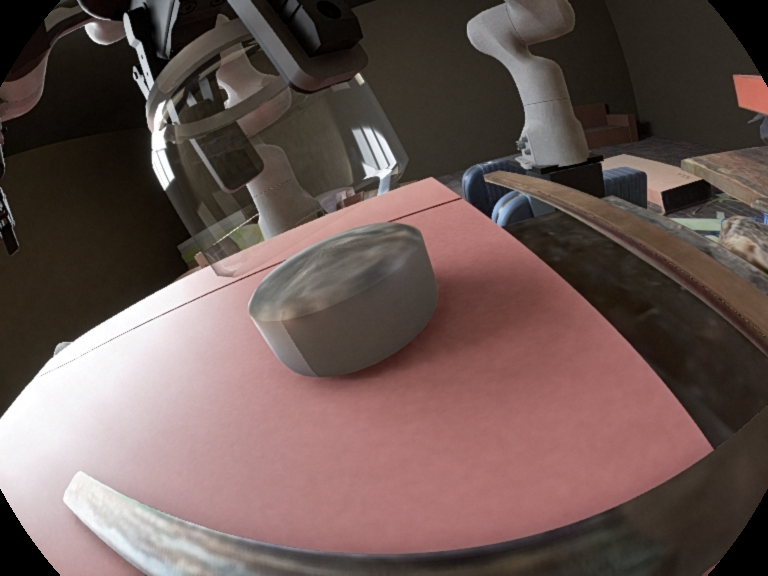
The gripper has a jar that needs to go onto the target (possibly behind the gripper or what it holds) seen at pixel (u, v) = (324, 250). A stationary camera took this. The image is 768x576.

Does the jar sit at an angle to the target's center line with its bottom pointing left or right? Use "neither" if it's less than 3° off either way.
Right

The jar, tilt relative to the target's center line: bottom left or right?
Right

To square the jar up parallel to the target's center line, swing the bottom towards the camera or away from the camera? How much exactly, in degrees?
Away, 3.7°

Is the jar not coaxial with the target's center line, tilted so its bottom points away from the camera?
No

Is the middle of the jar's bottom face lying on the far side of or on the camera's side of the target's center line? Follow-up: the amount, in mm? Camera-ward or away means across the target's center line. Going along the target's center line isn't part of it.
Camera's side, 1.5 mm

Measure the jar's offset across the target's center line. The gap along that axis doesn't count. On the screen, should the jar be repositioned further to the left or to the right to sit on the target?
It should be repositioned further to the left.

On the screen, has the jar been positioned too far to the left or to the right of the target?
It has been positioned too far to the right.

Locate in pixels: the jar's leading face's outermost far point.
[312, 214]

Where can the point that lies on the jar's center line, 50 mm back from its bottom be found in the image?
[246, 101]

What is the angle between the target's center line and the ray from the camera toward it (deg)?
75.6°

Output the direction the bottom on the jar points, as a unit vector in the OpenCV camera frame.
[0.46, 0.80, 0.39]

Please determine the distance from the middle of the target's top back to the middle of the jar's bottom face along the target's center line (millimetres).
11.9 mm

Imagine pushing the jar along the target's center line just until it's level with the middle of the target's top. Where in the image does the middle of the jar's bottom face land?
[328, 249]
